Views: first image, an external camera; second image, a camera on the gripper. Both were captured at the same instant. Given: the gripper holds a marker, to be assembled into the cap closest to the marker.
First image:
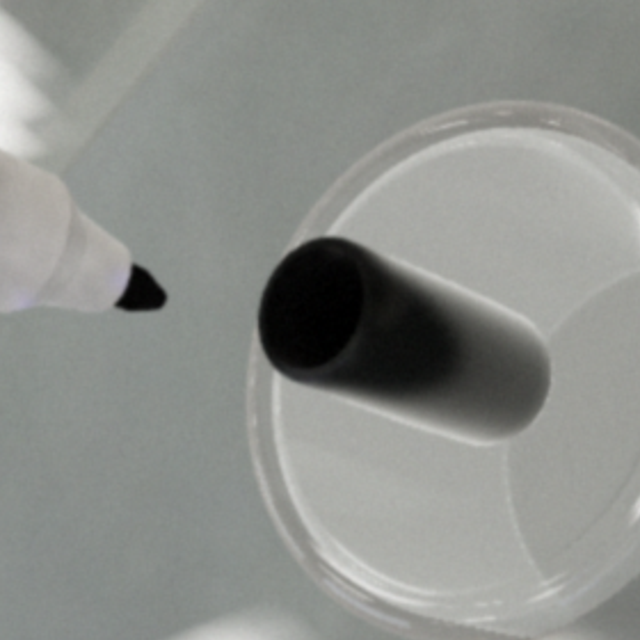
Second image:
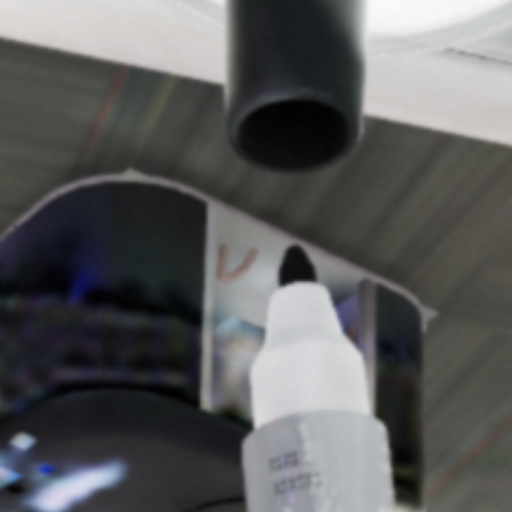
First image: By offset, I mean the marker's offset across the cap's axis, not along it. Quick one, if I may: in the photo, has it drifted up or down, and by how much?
Down, 4.6 mm

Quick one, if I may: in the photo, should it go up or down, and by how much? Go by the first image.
Up, 4.6 mm

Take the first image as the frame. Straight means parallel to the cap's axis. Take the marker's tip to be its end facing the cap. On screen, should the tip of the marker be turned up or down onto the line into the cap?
up

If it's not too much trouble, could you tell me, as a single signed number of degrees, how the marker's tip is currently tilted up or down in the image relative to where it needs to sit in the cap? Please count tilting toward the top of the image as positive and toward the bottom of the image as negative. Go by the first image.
-3°

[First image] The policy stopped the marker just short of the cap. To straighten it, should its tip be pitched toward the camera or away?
Its tip should be pitched away from the camera.

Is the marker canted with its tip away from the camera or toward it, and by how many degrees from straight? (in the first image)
Tip toward the camera, 5°

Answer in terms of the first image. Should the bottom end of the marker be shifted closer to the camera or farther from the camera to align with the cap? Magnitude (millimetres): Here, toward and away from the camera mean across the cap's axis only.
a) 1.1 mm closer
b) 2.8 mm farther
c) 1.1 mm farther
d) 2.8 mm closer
a

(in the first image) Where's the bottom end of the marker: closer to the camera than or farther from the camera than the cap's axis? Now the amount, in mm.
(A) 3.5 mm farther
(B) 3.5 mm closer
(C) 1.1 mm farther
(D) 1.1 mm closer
C
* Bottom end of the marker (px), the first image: (162, 301)
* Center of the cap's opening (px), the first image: (312, 307)
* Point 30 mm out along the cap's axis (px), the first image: (92, 220)
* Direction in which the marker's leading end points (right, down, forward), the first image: [0.66, 0.32, 0.68]
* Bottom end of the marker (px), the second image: (293, 246)
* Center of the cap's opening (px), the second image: (293, 134)
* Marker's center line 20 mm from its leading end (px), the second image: (310, 406)
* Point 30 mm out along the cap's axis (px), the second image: (290, 357)
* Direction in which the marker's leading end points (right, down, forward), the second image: [-0.05, -0.95, 0.32]
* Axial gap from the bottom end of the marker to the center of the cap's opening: 18.6 mm
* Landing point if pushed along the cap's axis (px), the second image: (296, 109)
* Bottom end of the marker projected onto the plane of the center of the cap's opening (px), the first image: (290, 345)
